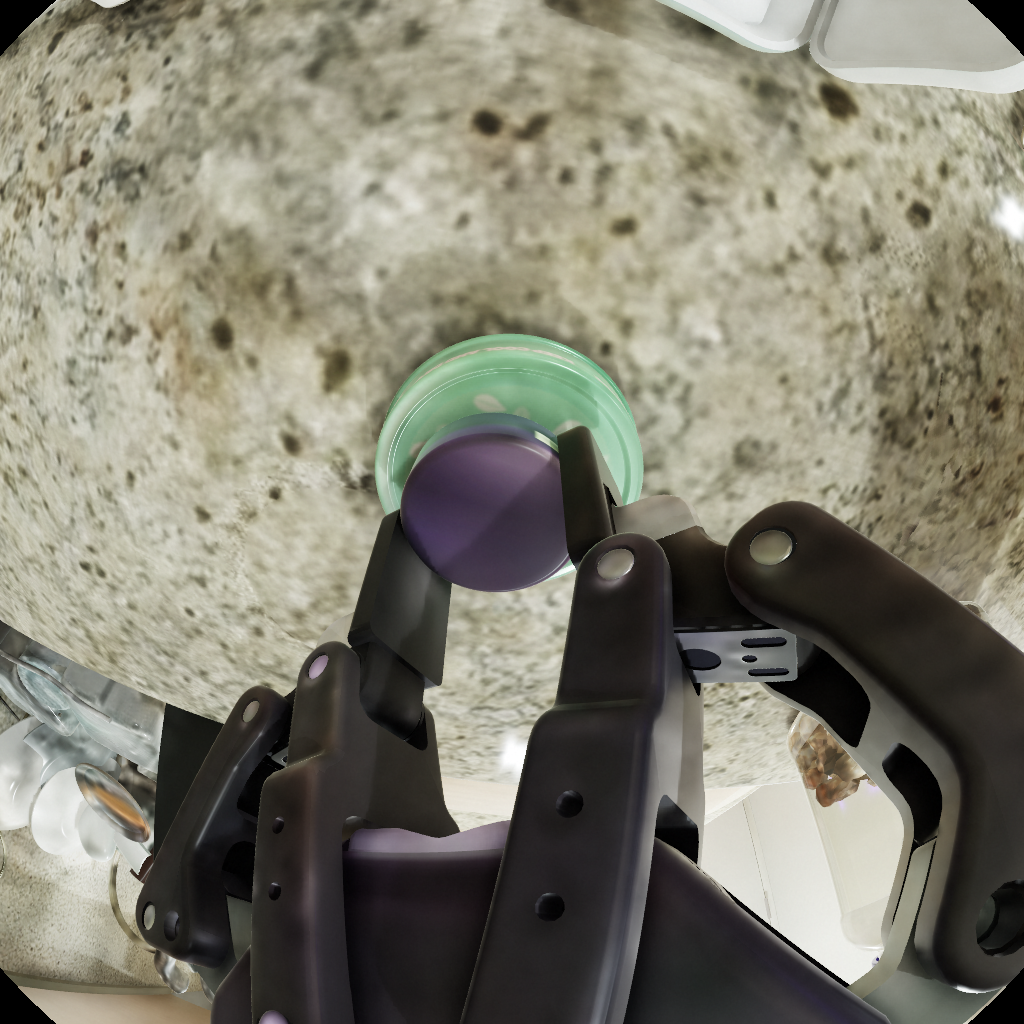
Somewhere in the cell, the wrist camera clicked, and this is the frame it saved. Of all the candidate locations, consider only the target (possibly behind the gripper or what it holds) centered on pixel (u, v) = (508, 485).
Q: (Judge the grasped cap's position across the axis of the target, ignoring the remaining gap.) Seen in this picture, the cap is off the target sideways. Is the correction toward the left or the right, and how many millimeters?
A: Toward the right, 3 mm
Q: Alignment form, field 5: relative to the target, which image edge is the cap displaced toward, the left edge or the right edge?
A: Left edge
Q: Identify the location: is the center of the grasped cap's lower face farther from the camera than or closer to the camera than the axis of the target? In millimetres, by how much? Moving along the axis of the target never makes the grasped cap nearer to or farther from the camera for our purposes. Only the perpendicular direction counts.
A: 2 mm closer
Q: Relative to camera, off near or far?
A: Near
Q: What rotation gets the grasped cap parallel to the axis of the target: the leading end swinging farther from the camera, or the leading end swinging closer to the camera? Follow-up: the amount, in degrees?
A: 2 degrees closer
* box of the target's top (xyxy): [373, 351, 644, 585]
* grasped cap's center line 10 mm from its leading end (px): (492, 515)
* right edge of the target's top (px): (642, 491)
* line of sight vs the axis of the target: 31 degrees
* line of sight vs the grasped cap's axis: 30 degrees
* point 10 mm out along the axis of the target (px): (508, 508)
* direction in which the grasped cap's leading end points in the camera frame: [0.03, -0.53, 0.85]
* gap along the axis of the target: 7 mm
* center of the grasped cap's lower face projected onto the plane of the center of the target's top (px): (496, 476)
